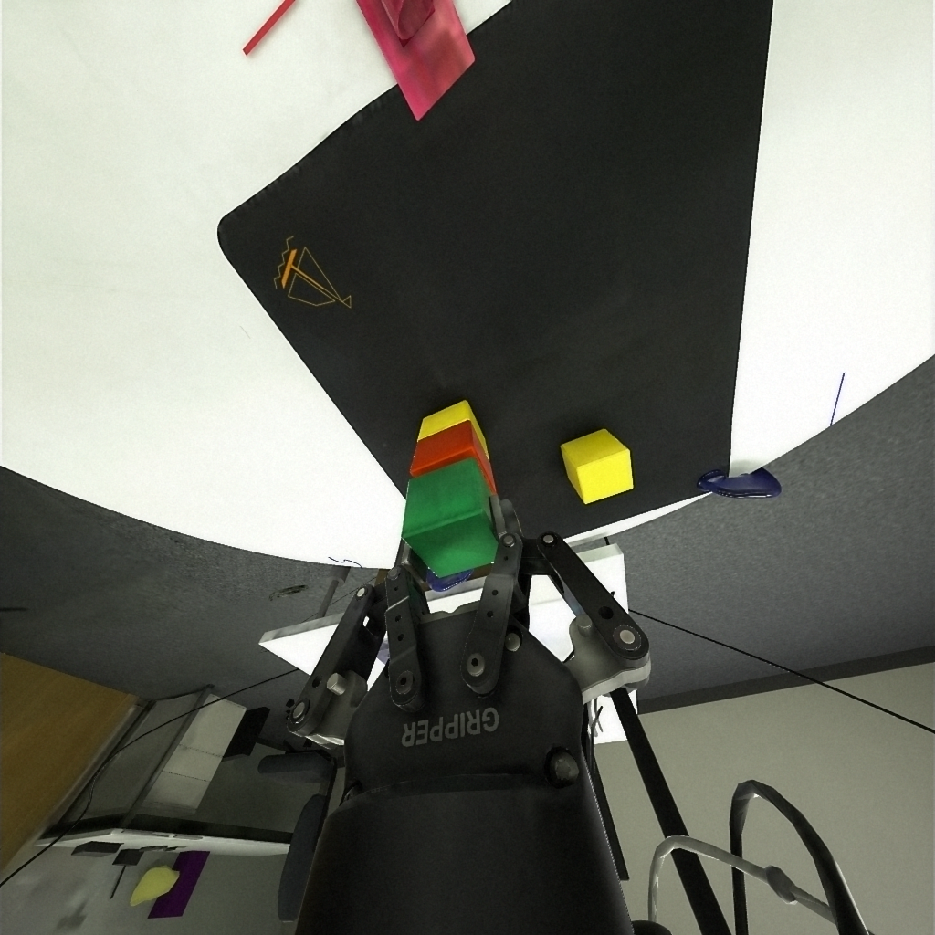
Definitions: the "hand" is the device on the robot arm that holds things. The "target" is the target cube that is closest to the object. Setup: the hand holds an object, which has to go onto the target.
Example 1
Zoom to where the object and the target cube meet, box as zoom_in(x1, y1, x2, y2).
zoom_in(350, 400, 530, 580)
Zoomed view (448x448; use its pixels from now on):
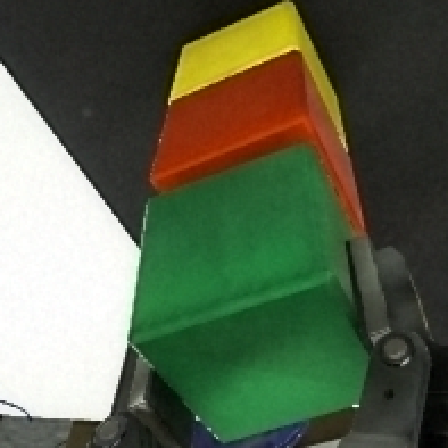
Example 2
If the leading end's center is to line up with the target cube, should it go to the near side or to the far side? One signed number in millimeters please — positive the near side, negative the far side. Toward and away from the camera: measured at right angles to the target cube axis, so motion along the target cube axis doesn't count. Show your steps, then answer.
Leading end at [261, 227], target cube at [261, 212]
Gap along the axis ≈ 3.1 mm
Pushed straight on, it lands at [261, 220]
Its miss has a component of 7.9 px to the far side
Scale that way ≈ 2.73 px/mm
Offset = 7.9 / 2.73 = 2.9 mm
=> +2.9
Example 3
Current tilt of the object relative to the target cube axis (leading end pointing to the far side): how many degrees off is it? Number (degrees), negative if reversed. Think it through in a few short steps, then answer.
Leading end at [261, 227]
30 mm back along its center line: [265, 306]
If it were straight, that would be at [261, 298]
The difference has a component of 8.4 px to the far side
At about 2.88 px/mm, that's 8.4 / 2.88 = 2.9 mm
Its rear end leans asin(2.9 / 30) = 6° that way, so its leading end points to the near side
=> -6
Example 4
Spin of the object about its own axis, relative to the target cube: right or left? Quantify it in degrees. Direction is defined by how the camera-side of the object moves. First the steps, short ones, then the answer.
Across its leading end, its midline runs from [186, 253] to [340, 200]
Matched to the target cube, that would run from [186, 254] to [339, 198]
So it's rolled about 1° right
=> Right, 1°
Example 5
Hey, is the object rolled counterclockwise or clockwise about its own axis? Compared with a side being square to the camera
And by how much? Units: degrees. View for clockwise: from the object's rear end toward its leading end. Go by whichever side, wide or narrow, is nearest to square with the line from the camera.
Counterclockwise, 21°
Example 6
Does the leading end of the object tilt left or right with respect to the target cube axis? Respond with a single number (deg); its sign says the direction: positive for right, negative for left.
-2
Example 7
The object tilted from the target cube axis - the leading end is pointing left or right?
Left
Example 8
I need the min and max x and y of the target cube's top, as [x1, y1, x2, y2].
[148, 116, 366, 294]
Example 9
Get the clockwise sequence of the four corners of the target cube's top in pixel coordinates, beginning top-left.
[148, 179], [306, 116], [366, 244], [224, 294]
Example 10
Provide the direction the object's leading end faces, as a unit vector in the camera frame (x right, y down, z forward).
[-0.07, -0.61, 0.79]
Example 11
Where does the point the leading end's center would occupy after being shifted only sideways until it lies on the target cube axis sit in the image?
[261, 219]
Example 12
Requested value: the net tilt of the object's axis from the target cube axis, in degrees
6°
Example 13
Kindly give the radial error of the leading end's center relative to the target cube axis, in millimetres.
2.9 mm
